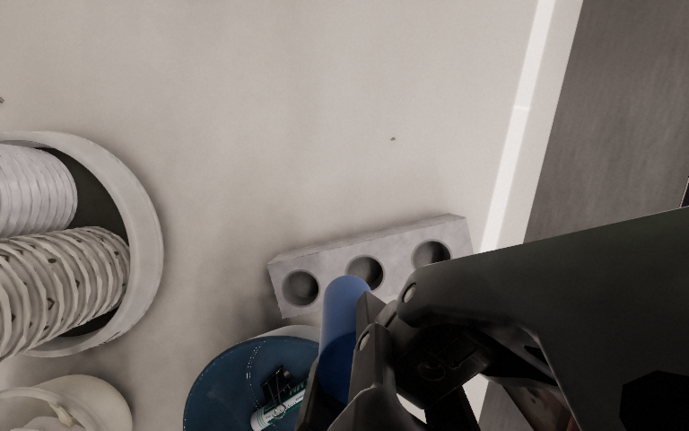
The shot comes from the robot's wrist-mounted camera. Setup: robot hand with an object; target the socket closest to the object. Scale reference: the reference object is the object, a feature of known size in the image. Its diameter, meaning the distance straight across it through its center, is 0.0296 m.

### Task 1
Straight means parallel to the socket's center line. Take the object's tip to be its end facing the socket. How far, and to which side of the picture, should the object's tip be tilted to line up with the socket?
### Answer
6° to the right

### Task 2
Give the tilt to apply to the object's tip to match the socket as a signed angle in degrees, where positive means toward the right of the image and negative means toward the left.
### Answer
+6°

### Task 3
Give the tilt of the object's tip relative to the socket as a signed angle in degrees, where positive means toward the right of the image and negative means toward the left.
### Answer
-6°

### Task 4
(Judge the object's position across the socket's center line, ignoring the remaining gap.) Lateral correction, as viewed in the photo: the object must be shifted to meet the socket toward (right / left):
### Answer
Right

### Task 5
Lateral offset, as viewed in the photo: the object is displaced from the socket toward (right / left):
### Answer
Left

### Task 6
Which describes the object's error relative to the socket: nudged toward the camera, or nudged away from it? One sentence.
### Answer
It's nudged toward the camera.
